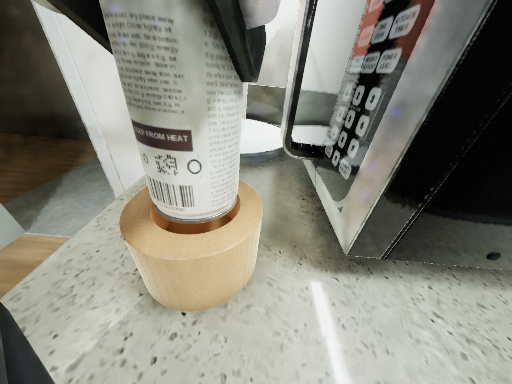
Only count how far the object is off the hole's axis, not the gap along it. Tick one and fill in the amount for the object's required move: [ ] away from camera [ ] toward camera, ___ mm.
Toward camera, 3.2 mm
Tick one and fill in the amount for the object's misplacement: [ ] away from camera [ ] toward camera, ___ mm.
Away from camera, 3.2 mm
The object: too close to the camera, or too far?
Too far
